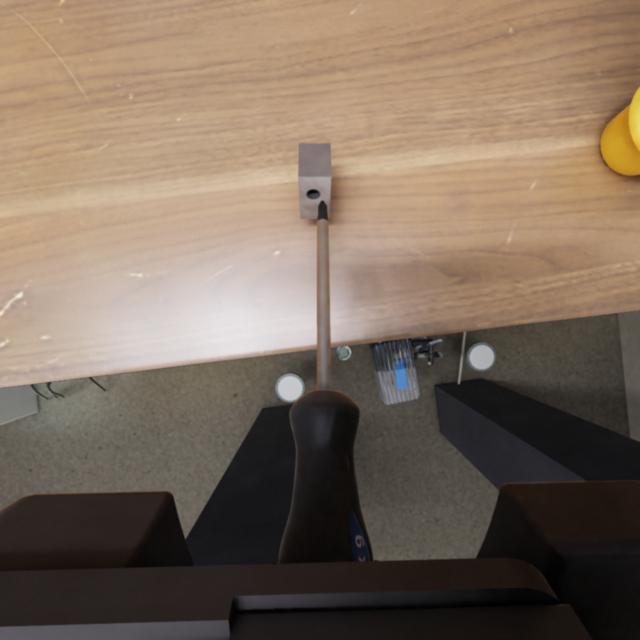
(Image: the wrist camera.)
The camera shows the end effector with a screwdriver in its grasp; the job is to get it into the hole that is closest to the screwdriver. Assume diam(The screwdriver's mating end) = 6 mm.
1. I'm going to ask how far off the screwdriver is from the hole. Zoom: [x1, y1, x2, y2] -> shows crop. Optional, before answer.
[270, 160, 370, 260]
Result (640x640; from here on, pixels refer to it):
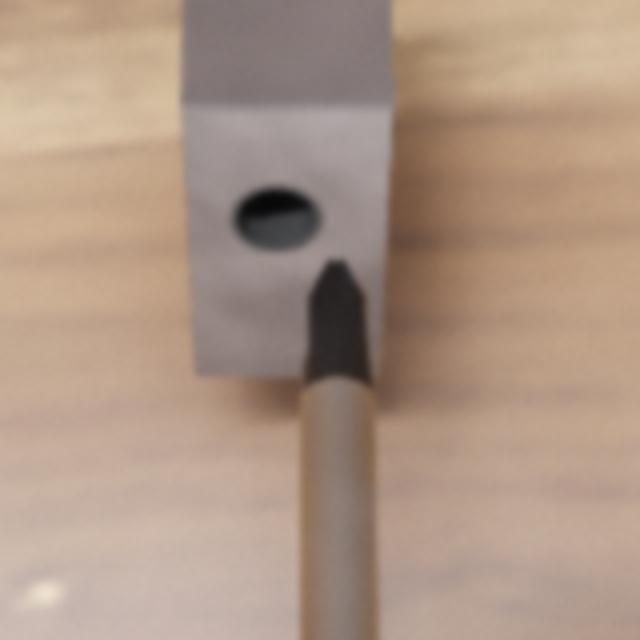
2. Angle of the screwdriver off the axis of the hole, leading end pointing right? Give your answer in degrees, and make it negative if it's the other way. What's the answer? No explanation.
1
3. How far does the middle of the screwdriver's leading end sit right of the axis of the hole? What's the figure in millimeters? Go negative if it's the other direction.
4.9
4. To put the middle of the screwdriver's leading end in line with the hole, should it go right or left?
left
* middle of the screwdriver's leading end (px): [336, 264]
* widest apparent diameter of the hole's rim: 81 px
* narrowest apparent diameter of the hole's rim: 58 px
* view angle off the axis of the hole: 46 degrees
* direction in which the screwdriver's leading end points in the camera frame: [0.00, -0.91, 0.41]
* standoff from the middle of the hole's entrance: 5.2 mm
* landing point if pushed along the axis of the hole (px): [335, 215]
